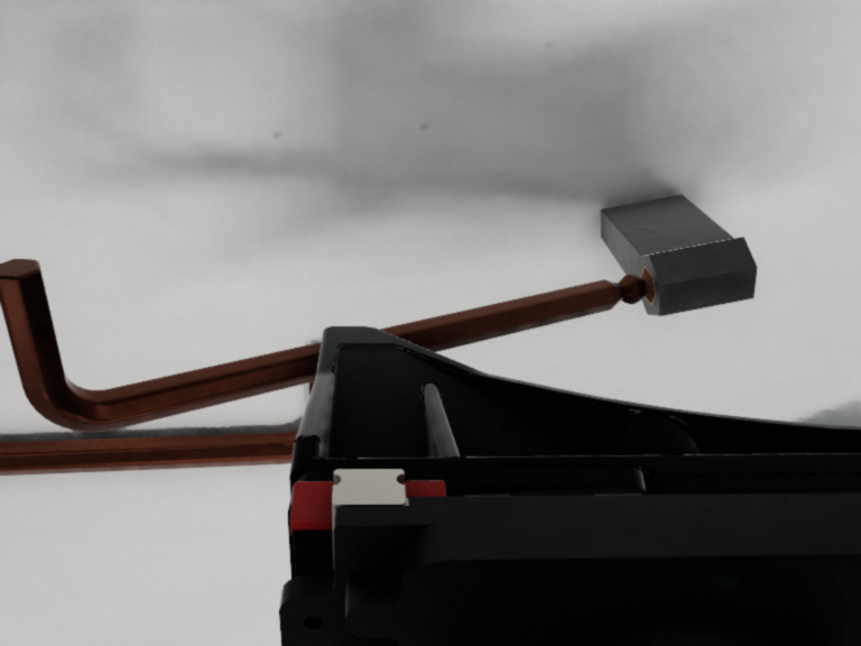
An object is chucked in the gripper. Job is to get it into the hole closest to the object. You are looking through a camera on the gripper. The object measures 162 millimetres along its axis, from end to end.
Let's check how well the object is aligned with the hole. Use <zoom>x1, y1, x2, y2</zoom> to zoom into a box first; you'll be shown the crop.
<zoom>560, 220, 690, 350</zoom>
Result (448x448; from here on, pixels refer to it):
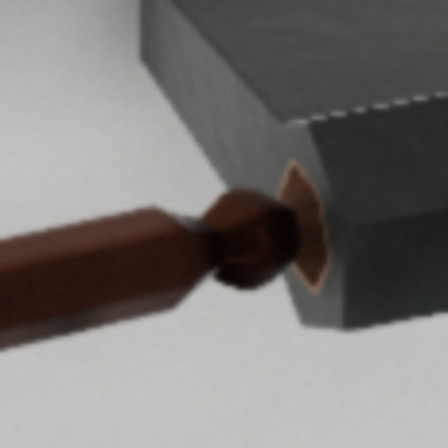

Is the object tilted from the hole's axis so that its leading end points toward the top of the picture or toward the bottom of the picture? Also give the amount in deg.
1° up

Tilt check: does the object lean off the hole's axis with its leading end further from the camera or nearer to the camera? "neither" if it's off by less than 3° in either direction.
further

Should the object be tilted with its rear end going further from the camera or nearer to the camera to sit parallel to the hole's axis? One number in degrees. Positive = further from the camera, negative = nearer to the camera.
22

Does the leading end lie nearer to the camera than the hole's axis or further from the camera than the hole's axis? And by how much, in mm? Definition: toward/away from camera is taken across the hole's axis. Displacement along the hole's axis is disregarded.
0.2 mm further
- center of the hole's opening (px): (303, 227)
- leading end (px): (283, 230)
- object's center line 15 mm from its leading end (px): (140, 262)
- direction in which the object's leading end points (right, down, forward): [0.89, -0.19, 0.42]
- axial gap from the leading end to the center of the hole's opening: 1.6 mm
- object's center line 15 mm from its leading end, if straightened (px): (109, 263)
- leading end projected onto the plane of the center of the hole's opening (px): (302, 226)
